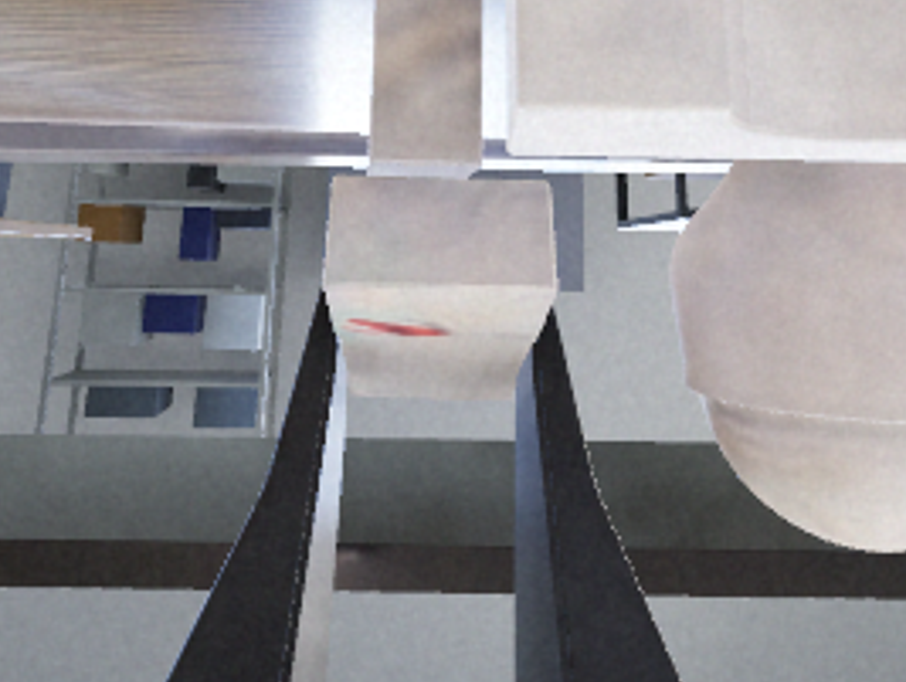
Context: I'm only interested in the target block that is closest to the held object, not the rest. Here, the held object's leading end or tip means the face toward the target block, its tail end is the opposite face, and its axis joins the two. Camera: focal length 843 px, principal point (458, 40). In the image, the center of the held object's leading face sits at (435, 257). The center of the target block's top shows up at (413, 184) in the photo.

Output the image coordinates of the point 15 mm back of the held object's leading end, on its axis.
(431, 354)

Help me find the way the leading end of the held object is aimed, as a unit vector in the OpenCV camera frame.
[0.02, -0.82, 0.57]

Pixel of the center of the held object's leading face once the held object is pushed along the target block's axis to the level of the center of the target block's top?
(437, 185)

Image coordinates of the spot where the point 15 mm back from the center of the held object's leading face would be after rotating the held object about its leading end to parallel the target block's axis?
(432, 357)

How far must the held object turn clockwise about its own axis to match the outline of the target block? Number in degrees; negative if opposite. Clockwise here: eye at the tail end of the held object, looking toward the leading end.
4

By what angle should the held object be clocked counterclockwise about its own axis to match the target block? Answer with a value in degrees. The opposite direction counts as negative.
-4

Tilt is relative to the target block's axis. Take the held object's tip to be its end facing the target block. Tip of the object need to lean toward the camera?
Yes

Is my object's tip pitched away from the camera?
Yes.

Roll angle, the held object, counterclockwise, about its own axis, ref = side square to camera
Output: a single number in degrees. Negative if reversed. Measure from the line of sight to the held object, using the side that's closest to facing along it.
0

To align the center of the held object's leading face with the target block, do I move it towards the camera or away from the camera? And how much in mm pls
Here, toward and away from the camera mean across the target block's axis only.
Can't tell exactly from this view: probably between 20.0 mm towards and 6.0 mm away. I'd look again from closer, or from another side.
